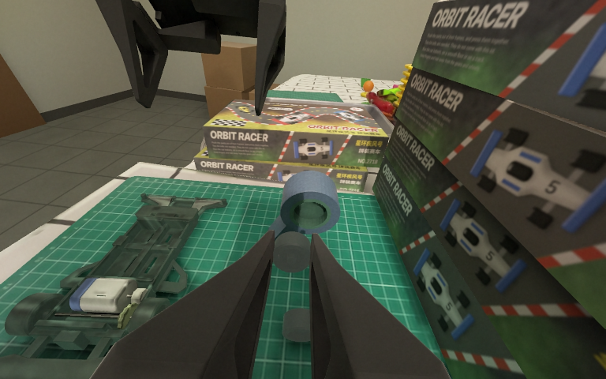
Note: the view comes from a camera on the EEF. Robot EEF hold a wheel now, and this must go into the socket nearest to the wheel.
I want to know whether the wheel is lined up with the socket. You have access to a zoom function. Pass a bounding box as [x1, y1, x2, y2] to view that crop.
[220, 160, 340, 280]
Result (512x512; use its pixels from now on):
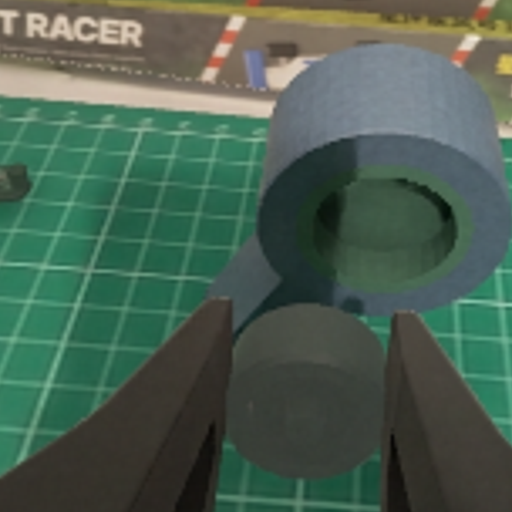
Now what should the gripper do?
Tilt the wheel's tail end 11 deg to the far side, pivoting on its leading end. Move the wheel 10.5 mm right and 3.3 mm to the far side. Then slide it straight in.
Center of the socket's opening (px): (384, 232)
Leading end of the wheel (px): (309, 363)
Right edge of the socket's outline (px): (457, 234)
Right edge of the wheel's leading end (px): (388, 365)
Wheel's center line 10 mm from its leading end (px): (305, 417)
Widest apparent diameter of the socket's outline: 146 px
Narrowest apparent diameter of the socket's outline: 105 px
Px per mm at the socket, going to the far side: 4.4
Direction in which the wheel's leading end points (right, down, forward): [0.01, -0.44, 0.90]
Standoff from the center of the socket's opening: 29.0 mm
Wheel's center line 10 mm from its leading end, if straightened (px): (305, 427)
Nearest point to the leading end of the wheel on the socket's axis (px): (386, 380)
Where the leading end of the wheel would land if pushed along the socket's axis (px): (319, 216)
